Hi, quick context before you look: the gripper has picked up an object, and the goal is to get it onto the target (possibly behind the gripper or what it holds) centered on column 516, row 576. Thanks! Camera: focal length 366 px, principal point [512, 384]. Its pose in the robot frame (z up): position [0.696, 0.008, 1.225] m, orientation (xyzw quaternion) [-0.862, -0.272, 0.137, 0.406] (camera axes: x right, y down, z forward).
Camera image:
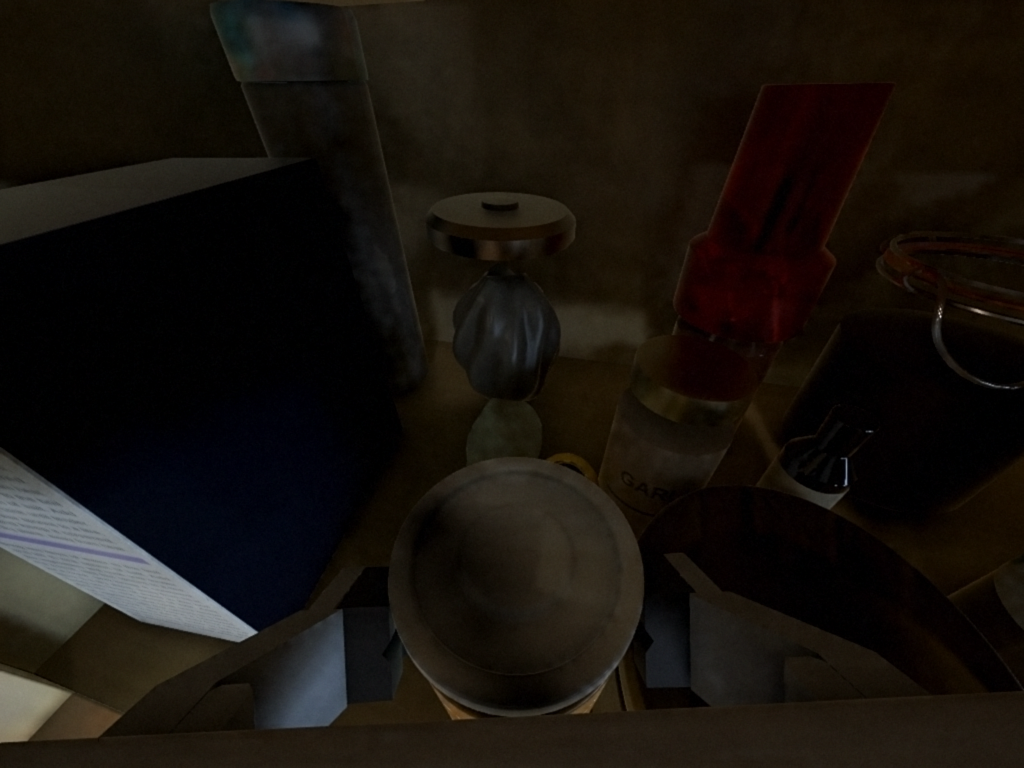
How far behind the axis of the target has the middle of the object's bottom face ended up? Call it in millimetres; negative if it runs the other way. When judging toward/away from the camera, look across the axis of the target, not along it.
+0.2
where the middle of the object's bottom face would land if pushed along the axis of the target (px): [516, 575]
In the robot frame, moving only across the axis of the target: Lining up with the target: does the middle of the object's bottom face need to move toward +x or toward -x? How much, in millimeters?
+x, 0.2 mm
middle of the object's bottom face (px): [515, 559]
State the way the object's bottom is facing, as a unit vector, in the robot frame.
[0.03, -0.05, -1.00]
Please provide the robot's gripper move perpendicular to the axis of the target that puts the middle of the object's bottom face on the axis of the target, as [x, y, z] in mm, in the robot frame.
[0.2, -0.1, 0.0]
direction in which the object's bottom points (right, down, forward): [0.01, 0.81, 0.58]
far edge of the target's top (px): [514, 482]
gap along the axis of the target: 7.4 mm
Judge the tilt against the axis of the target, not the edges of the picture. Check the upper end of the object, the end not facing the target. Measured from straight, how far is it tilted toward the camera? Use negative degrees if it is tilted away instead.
-4°
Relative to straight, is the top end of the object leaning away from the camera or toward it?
It leans 4 degrees away from the camera.
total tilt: 4°
